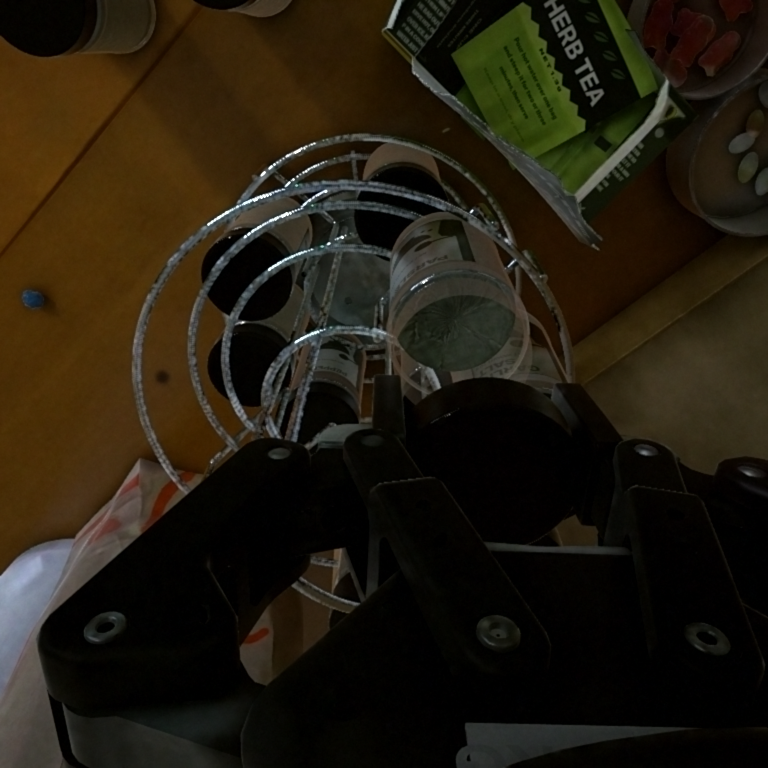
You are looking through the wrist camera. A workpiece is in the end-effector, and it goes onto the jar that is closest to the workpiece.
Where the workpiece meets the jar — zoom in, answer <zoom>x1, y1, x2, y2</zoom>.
<zoom>190, 230, 640, 680</zoom>
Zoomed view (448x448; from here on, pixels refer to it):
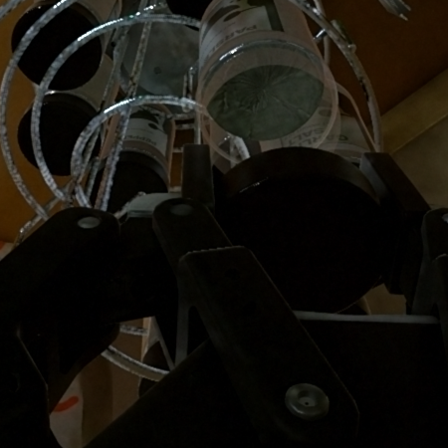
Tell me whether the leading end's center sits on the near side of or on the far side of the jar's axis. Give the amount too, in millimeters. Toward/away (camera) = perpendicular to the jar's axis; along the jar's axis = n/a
far side, 11 mm
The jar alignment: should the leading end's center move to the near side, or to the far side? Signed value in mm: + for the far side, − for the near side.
-11
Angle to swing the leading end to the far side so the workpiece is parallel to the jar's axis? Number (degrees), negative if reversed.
0.8
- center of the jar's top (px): [266, 109]
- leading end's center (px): [289, 222]
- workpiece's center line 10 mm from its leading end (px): [295, 247]
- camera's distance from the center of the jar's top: 19.2 cm
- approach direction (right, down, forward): [0.02, -0.48, 0.88]
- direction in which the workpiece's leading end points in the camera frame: [0.02, -0.49, 0.87]
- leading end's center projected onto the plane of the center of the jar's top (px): [273, 140]
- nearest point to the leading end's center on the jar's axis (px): [281, 185]
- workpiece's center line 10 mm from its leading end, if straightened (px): [294, 247]
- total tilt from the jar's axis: 0.8°
